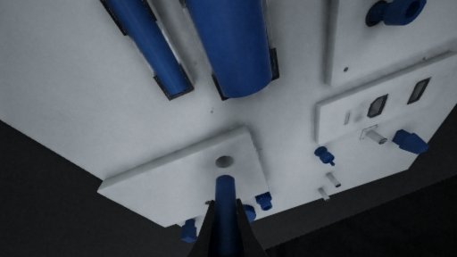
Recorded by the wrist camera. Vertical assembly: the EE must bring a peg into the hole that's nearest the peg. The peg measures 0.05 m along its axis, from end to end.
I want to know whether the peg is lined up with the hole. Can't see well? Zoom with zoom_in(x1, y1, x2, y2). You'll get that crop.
zoom_in(160, 107, 310, 257)
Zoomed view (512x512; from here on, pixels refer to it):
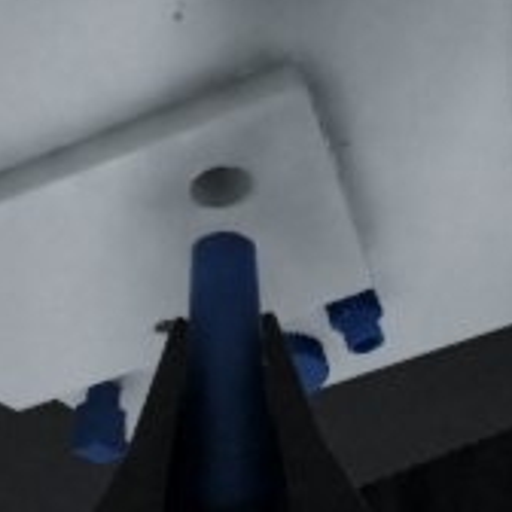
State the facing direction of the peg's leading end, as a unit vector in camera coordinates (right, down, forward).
[-0.04, -0.57, 0.82]
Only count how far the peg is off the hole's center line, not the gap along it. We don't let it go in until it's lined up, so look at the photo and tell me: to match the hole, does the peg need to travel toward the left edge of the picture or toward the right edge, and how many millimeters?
Toward the right edge, 2 mm
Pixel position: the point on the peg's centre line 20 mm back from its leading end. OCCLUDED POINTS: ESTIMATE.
[225, 333]
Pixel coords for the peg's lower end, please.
[223, 250]
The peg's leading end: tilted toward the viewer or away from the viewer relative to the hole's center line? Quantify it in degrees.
2° away
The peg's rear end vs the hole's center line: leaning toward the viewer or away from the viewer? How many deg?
2° toward
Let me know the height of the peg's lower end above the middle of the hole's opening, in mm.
20
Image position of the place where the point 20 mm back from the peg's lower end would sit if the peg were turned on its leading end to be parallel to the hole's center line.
[236, 332]
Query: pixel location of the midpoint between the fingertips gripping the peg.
[229, 336]
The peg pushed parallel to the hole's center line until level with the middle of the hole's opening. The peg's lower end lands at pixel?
[213, 188]
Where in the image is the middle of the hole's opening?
[220, 188]
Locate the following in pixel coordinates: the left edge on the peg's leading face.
[191, 253]
